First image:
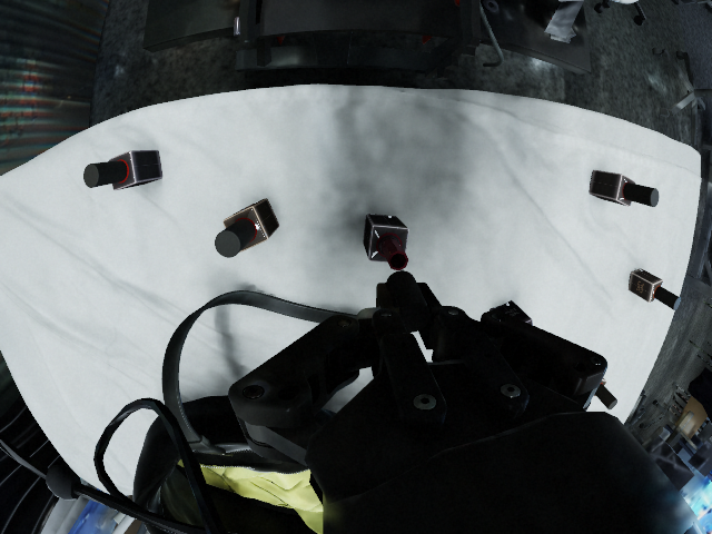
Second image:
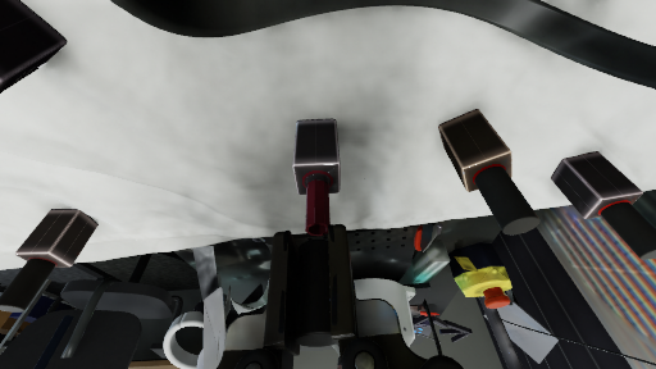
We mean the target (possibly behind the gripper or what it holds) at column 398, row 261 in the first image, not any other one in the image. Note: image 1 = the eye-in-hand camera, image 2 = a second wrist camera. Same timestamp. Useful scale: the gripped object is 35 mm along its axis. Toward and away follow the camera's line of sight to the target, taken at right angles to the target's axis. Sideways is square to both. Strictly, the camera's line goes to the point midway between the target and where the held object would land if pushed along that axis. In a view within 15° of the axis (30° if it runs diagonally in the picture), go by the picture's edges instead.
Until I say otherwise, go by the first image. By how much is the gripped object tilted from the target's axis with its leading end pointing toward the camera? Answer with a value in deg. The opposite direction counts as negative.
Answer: 3
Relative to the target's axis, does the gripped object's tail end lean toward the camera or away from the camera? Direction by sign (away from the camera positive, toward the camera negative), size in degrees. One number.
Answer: 3
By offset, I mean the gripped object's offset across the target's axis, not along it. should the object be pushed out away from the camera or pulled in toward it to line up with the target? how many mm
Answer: pulled in toward the camera, 6.9 mm
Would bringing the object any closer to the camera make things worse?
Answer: No
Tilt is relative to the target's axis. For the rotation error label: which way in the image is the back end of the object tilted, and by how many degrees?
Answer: Left, 2°
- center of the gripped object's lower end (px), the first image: [400, 284]
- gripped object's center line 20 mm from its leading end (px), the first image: [407, 302]
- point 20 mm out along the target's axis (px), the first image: [405, 273]
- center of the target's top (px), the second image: [317, 229]
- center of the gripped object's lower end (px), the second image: [317, 249]
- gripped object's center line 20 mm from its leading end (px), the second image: [318, 296]
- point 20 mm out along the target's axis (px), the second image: [318, 268]
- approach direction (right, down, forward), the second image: [-0.04, -0.75, 0.66]
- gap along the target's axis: 15.3 mm
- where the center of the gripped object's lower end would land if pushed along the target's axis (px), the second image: [316, 220]
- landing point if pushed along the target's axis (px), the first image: [395, 274]
